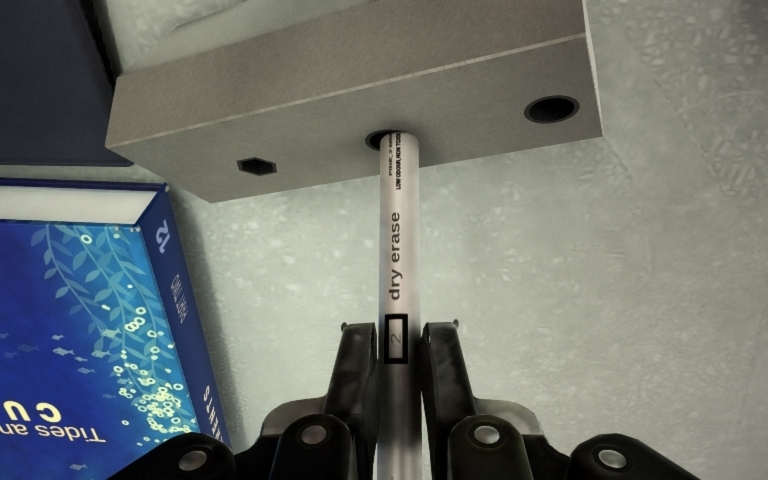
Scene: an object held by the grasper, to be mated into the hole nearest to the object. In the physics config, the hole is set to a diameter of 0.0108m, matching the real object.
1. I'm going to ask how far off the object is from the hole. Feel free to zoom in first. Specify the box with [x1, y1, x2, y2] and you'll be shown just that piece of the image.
[300, 30, 510, 240]
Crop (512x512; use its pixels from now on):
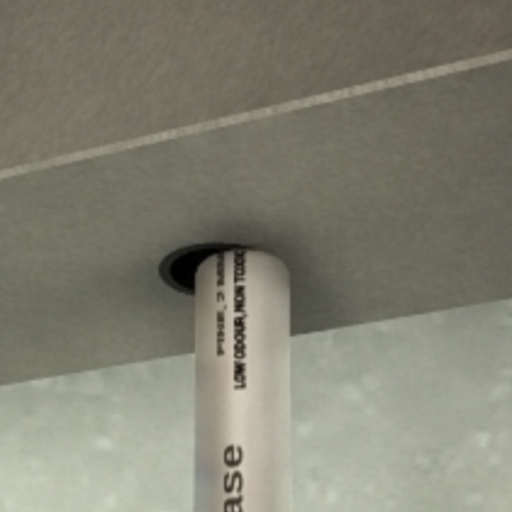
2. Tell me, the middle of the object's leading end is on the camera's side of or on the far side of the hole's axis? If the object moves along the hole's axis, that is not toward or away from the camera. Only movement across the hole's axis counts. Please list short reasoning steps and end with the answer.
Leading end at [242, 268], hole at [217, 271]
Gap along the axis ≈ 2.0 mm
Pushed straight in, it lands at [242, 251]
Its miss has a component of 19.9 px towards the camera
Scale that way ≈ 4.33 px/mm
Offset = 19.9 / 4.33 = 4.6 mm
So: Camera's side
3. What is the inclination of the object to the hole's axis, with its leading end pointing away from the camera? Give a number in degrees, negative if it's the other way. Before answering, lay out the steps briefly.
Leading end at [242, 268]
20 mm back along its center line: [242, 440]
If it were straight, that would be at [241, 439]
The difference has a component of 1.0 px away from the camera
At about 3.47 px/mm, that's 1.0 / 3.47 = 0.3 mm
Its rear end leans asin(0.3 / 20) = 1° that way, so its leading end points towards the camera
So: -1
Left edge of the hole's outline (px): [169, 271]
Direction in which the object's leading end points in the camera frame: [0.01, -0.95, 0.30]
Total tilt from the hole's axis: 1°
